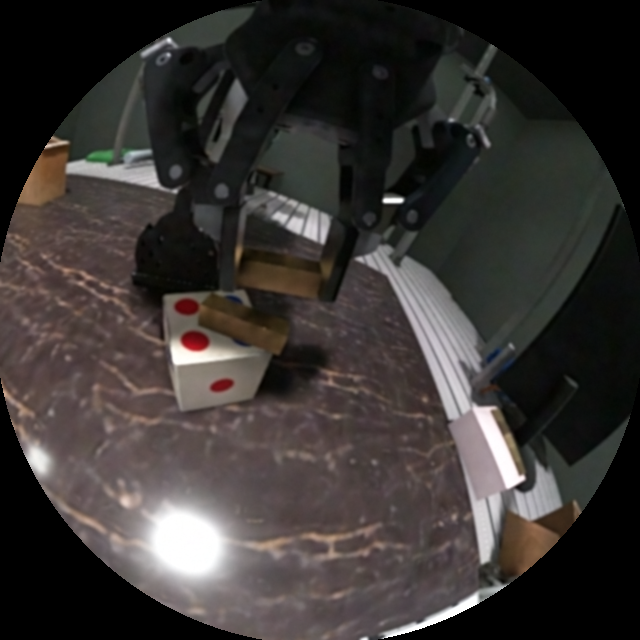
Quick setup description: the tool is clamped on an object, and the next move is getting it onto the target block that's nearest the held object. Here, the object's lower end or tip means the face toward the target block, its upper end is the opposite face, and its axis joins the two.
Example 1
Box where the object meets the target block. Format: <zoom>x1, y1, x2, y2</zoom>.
<zoom>170, 220, 360, 410</zoom>
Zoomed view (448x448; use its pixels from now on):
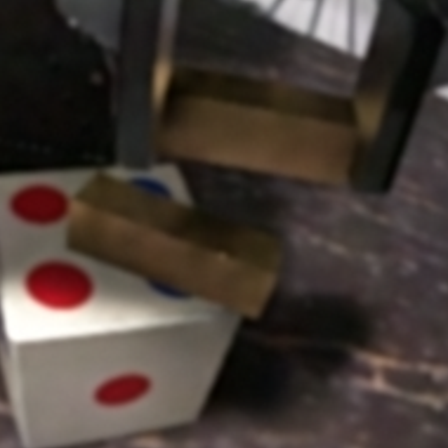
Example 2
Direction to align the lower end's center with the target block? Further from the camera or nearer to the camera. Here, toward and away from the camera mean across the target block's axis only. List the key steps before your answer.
Lower end at [252, 152], target block at [179, 219]
Gap along the axis ≈ 14.4 mm
Pushed straight on, it lands at [232, 201]
Its miss has a component of 34.4 px further from the camera
Scale that way ≈ 2.75 px/mm
Offset = 34.4 / 2.75 = 12.5 mm
So: Nearer
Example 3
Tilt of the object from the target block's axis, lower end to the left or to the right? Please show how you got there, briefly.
Lower end at [252, 152]
10 mm back along its center line: [259, 113]
If it were straight, that would be at [267, 113]
The difference has a component of 7.8 px to the left
At about 4.75 px/mm, that's 7.8 / 4.75 = 1.6 mm
Its upper end leans asin(1.6 / 10) = 9° that way, so its lower end points to the right
So: Right
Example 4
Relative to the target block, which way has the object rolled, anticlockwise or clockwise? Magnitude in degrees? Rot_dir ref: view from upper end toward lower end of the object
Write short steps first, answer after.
Across its lower end, its midline runs from [160, 135] to [344, 169]
Matched to the target block, that would run from [162, 131] to [344, 173]
So it's rolled about 4° anticlockwise
So: 4° anticlockwise
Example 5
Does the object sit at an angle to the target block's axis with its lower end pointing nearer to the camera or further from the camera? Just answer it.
Further
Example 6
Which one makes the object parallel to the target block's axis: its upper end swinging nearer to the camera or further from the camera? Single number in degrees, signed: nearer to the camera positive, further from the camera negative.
-5
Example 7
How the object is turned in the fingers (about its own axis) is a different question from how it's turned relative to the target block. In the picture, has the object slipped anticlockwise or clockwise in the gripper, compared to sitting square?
clockwise
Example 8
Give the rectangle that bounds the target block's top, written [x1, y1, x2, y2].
[73, 172, 282, 270]
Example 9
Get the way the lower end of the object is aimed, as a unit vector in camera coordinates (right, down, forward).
[-0.26, 0.70, 0.66]
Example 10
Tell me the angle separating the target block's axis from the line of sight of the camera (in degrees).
50
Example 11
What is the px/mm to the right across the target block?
4.6
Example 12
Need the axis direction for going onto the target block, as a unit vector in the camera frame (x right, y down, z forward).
[-0.42, 0.72, 0.56]
